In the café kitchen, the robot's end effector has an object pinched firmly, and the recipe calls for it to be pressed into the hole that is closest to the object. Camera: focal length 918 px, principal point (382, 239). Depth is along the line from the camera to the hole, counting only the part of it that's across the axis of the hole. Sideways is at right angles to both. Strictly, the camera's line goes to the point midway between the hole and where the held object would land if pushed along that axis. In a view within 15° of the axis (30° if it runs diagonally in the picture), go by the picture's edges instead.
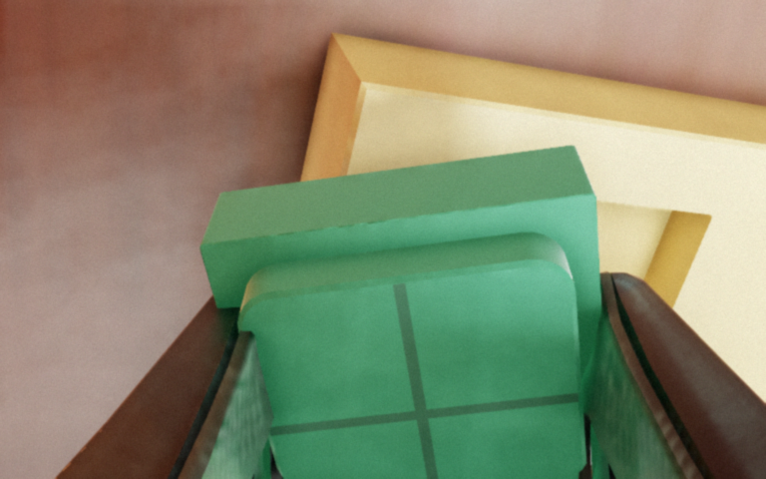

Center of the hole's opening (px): (547, 320)
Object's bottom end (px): (418, 316)
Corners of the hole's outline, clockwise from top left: (458, 183), (713, 215), (619, 430), (388, 422)
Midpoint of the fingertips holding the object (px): (422, 332)
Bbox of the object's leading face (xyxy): [218, 143, 592, 457]
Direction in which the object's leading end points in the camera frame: [0.02, -0.49, 0.87]
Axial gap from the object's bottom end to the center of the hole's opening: 25.6 mm
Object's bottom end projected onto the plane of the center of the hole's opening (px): (363, 197)

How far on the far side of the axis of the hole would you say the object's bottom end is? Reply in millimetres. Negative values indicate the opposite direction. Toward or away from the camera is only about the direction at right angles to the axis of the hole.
-30.8

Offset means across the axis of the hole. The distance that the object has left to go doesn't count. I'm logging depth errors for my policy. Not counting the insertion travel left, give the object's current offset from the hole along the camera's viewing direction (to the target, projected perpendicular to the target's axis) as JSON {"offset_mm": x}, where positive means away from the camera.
{"offset_mm": -30.8}

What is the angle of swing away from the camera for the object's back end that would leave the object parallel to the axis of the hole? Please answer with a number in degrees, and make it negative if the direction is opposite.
7

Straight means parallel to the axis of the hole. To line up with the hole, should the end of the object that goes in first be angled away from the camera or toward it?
toward

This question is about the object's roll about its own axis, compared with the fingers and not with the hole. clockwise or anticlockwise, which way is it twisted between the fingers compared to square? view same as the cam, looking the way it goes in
anticlockwise

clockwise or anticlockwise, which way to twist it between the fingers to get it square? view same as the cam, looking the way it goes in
clockwise

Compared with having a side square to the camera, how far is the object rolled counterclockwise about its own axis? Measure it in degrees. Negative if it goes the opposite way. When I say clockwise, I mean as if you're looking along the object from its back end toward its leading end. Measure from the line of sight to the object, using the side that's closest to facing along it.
6

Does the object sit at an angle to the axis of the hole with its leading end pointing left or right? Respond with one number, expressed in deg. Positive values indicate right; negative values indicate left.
12

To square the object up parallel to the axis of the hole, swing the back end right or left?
Right

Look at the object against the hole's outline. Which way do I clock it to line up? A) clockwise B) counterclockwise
A

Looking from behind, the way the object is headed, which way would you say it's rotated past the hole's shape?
Counterclockwise.
